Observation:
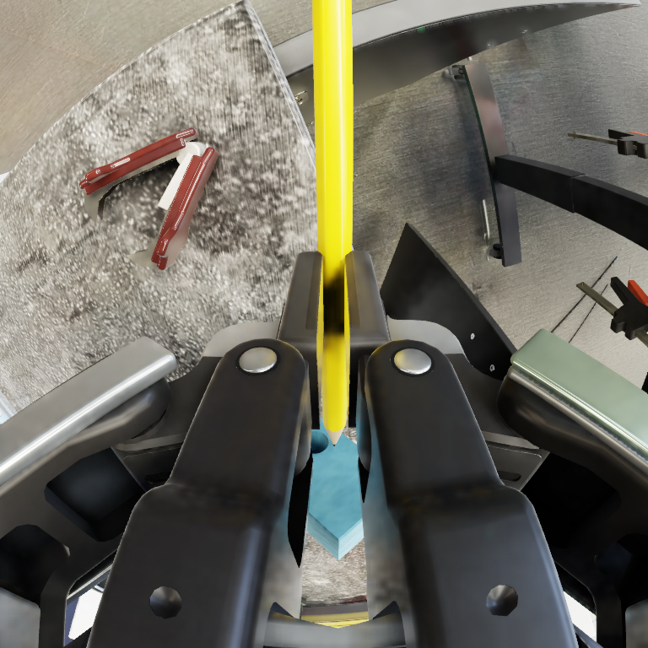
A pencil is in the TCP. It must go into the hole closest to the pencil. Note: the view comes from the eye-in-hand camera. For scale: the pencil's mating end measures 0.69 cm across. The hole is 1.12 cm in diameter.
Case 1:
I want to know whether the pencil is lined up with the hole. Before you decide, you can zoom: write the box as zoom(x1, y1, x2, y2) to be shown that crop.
zoom(260, 370, 380, 490)
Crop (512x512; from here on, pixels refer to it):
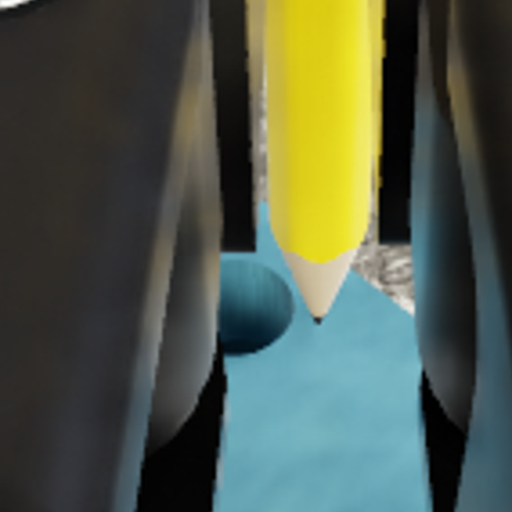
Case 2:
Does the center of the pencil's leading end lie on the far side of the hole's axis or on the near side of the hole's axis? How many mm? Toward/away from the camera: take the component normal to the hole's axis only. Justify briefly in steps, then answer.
Leading end at (318, 324), hole at (231, 306)
Gap along the axis ≈ 0.5 mm
Pushed straight in, it lands at (318, 327)
Its miss has a component of 23.9 px to the near side
Scale that way ≈ 8.82 px/mm
Offset = 23.9 / 8.82 = 2.7 mm
=> 2.7 mm to the near side
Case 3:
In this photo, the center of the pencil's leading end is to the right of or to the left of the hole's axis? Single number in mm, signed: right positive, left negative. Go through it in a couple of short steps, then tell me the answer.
Leading end at (318, 324), hole at (231, 306)
Gap along the axis ≈ 0.5 mm
Pushed straight in, it lands at (318, 327)
Its miss has a component of 85.2 px right
Scale that way ≈ 11.31 px/mm
Offset = 85.2 / 11.31 = 7.5 mm
=> 7.5
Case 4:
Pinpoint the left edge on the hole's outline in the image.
(169, 308)
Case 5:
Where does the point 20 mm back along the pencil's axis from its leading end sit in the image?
(319, 175)
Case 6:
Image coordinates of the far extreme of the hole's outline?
(231, 259)
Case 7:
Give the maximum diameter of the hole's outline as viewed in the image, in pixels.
125
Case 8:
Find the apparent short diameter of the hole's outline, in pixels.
96
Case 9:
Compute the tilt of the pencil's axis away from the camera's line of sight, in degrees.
36
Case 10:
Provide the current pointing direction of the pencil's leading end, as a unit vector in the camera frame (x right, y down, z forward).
[0.02, 0.83, 0.55]
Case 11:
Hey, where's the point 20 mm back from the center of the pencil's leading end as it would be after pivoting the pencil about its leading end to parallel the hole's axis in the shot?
(316, 171)
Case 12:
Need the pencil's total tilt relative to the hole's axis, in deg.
1
